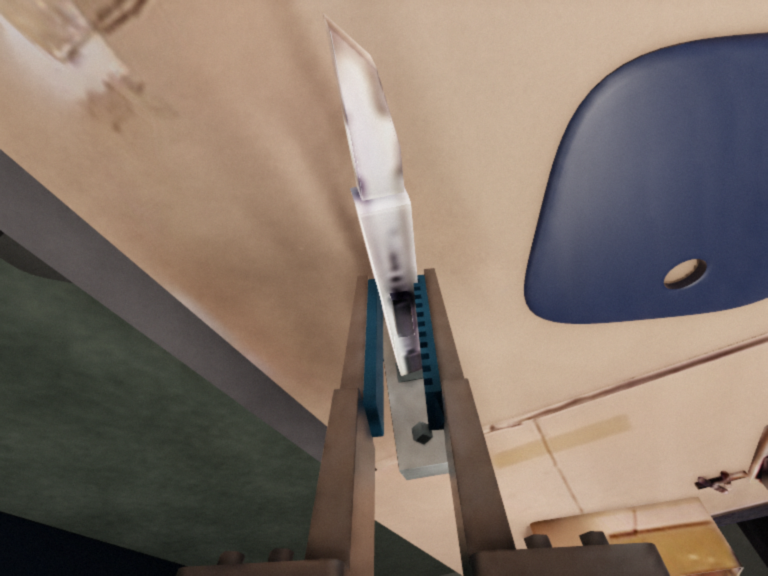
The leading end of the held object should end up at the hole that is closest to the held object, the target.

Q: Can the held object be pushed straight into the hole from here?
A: No. Twist the held object 9° clockwise, as seen from its back end. Then slide it straight in.
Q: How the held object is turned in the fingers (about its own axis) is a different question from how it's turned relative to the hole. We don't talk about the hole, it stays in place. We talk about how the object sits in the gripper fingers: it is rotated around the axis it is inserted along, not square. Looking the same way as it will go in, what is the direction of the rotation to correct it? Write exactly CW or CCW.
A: CW
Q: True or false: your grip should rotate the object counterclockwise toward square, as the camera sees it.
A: False
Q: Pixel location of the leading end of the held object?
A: (411, 365)
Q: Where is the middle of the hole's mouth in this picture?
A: (410, 370)
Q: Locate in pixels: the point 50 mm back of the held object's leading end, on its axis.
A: (404, 323)
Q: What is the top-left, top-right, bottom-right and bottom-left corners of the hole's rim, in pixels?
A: (394, 363), (423, 358), (427, 377), (398, 383)
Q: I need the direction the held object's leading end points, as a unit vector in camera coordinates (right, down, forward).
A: [0.11, 0.50, 0.86]
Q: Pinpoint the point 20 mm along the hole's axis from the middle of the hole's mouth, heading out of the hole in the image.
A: (408, 356)
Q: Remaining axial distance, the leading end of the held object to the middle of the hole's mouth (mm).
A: 7 mm
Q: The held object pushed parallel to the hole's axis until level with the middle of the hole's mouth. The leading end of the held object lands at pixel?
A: (412, 369)
